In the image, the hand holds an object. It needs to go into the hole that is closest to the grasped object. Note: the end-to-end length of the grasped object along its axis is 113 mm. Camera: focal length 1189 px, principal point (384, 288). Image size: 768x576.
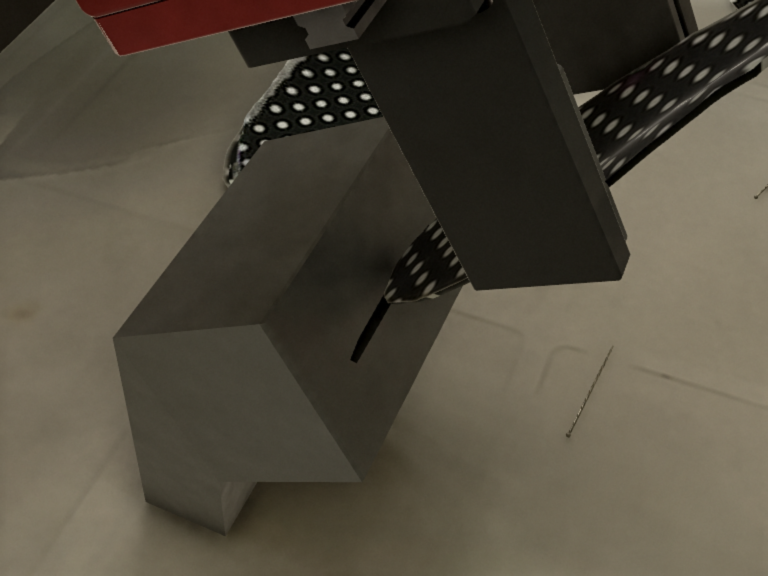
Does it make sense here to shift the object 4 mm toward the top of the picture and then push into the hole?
No. That move goes the wrong way. Swing the object's rear end 18 degrees toward the bottom of the picture and 14 degrees to the far side, pivoting on its leading end. Shift the object 4 mm toward the bottom of the picture. Then push it straight in.

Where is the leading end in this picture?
(394, 272)

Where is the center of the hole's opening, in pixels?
(392, 289)

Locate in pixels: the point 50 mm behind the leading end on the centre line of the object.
(549, 174)

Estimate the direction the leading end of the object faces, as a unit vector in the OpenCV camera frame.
[-0.60, 0.37, 0.71]

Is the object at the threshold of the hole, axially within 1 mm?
Yes

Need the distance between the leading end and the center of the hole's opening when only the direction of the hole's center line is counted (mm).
1 mm

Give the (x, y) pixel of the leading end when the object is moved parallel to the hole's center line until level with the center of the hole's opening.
(392, 272)
